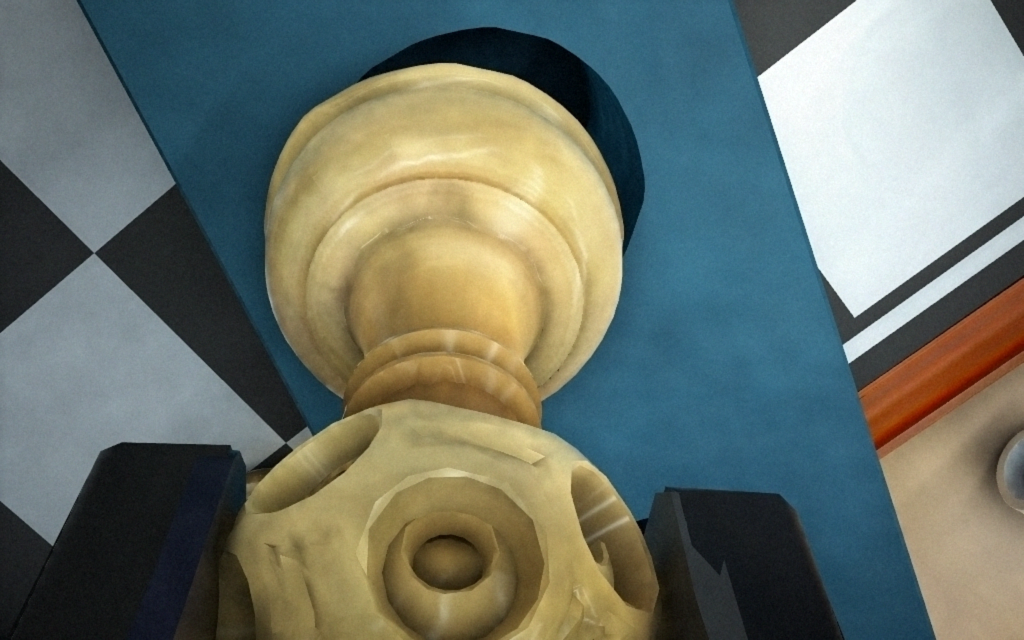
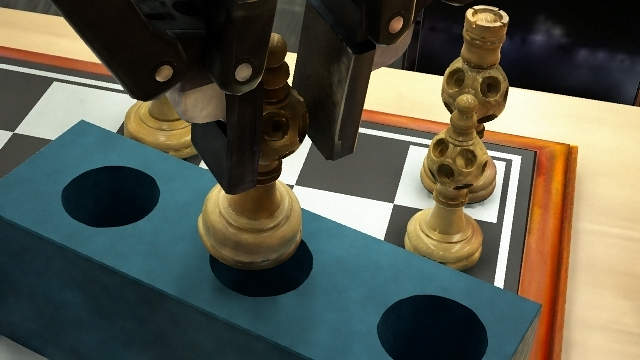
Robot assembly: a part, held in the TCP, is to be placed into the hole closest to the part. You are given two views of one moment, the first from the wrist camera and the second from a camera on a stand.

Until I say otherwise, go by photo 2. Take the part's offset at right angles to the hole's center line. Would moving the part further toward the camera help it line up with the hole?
No
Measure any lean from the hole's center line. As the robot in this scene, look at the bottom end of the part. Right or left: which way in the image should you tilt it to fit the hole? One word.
right
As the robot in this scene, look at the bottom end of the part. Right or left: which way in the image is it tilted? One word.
left
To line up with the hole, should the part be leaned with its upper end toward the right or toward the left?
Its upper end should be leaned toward the left.
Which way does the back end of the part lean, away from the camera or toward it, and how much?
Toward the camera, 9 degrees.
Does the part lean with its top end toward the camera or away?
toward
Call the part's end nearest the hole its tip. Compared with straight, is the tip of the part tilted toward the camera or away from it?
The tip is tilted 9° away from the camera.
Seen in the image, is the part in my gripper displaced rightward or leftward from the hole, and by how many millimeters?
Leftward, 3.3 mm
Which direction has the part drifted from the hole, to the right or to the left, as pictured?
It has drifted to the left.
